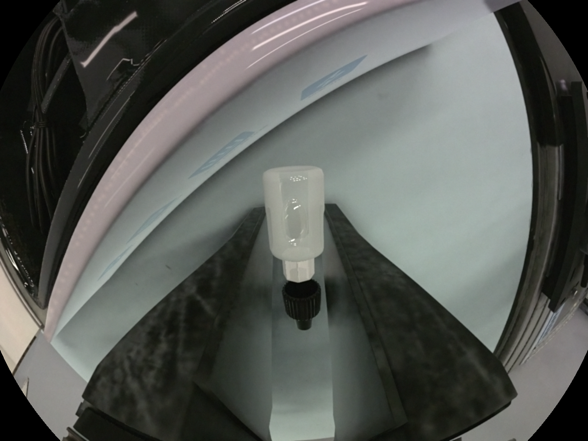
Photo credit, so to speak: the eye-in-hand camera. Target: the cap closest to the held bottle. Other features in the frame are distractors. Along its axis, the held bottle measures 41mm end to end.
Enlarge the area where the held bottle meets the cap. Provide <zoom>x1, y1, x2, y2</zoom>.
<zoom>190, 140, 390, 340</zoom>
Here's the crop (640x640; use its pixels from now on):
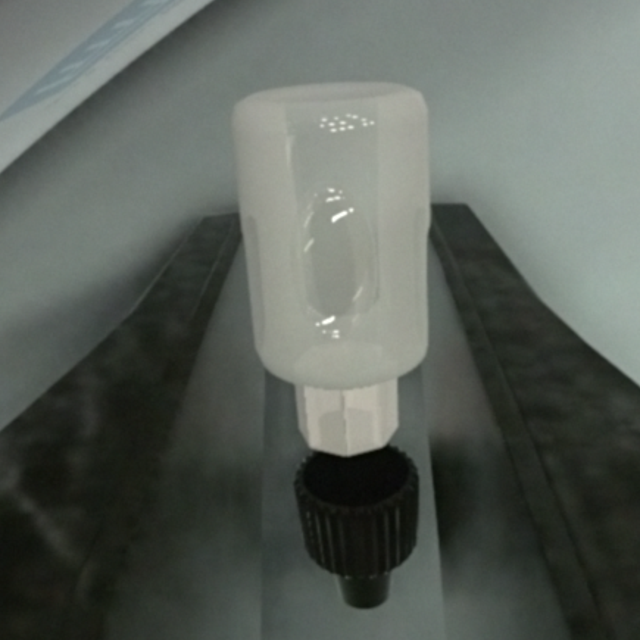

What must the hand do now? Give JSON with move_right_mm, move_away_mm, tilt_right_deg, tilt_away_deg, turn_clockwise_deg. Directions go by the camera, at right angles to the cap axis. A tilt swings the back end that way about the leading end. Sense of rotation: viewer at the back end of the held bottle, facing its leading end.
{"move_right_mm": 0.4, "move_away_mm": -0.4, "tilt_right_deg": -1, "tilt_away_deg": -1, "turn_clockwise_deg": 0}

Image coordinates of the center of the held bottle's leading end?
(348, 427)

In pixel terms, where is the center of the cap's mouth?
(355, 472)

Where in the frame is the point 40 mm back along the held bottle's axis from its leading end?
(328, 99)

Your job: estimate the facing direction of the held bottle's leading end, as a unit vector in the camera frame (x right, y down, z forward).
[0.06, 0.94, 0.33]

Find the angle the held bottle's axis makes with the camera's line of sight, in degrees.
56.7°

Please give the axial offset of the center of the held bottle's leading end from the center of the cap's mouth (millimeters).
6.9 mm

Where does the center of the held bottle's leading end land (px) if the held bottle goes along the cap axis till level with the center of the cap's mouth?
(352, 471)
